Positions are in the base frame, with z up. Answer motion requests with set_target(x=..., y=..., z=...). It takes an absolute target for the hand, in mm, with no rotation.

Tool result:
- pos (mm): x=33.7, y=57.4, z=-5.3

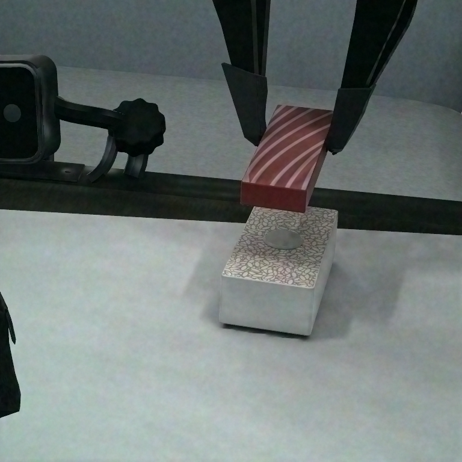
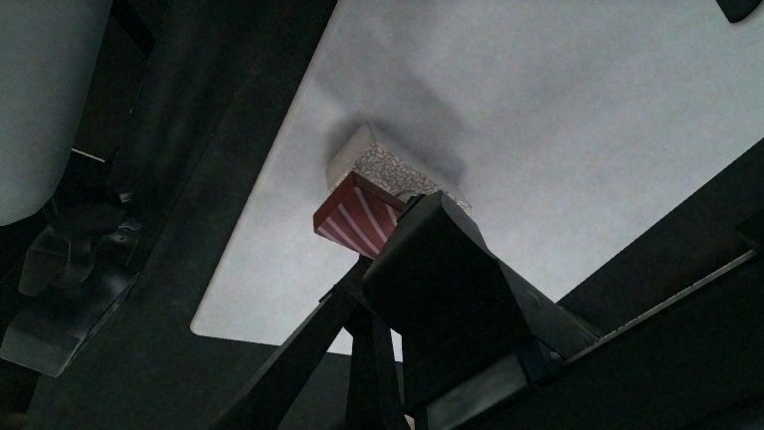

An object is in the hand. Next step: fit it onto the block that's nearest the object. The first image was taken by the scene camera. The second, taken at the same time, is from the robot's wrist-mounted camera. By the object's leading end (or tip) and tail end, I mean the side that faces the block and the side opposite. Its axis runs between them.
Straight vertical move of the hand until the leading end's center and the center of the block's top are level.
set_target(x=33.7, y=57.4, z=-31.2)
